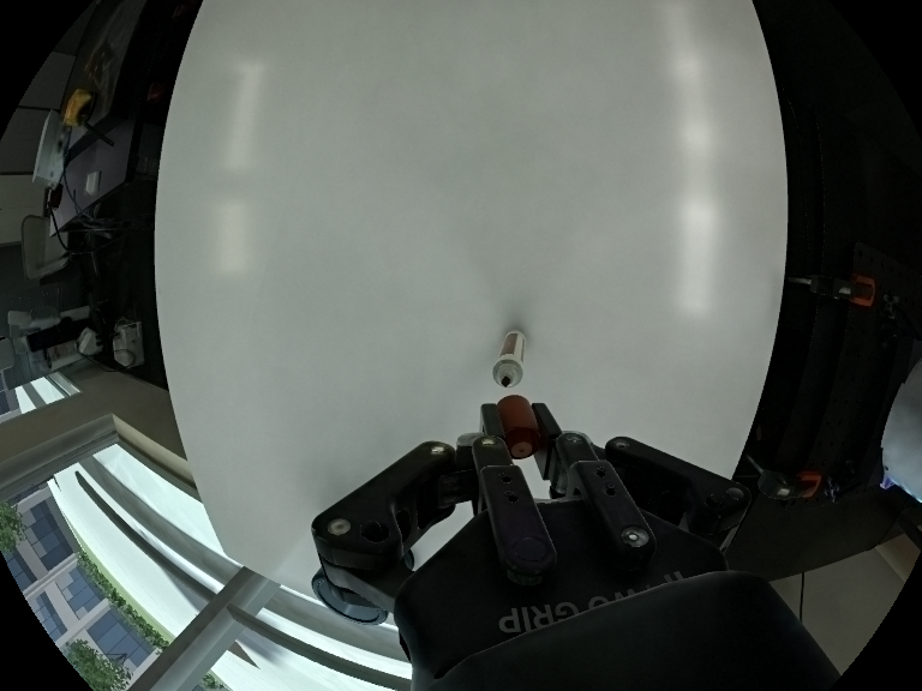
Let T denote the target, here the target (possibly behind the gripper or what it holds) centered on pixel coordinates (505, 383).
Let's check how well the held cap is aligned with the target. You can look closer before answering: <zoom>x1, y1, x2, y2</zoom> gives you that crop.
<zoom>440, 330, 570, 460</zoom>
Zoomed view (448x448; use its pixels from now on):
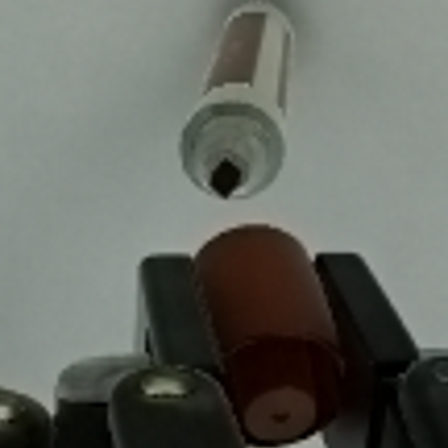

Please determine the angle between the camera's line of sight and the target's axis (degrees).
20 degrees

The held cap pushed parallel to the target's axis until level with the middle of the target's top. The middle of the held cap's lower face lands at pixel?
(256, 231)

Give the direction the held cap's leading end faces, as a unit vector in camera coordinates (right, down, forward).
[0.00, -0.41, 0.91]

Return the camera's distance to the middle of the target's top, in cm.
18.7 cm

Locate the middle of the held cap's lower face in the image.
(249, 276)

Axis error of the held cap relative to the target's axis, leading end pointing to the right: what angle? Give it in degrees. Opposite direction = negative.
-13

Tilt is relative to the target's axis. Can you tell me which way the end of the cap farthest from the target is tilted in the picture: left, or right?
Right

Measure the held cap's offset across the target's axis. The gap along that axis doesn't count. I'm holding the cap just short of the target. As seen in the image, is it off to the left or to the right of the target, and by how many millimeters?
To the right, 6.3 mm

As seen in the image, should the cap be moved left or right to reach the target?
Left

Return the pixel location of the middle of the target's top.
(223, 185)

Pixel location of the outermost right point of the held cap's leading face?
(311, 280)

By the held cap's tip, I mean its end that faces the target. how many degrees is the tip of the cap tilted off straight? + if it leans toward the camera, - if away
+9°

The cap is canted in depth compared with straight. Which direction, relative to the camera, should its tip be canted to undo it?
Away from the camera

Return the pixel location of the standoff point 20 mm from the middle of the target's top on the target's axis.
(212, 232)

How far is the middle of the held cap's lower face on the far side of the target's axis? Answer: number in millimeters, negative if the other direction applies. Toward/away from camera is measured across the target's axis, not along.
6.6

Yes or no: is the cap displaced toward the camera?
No
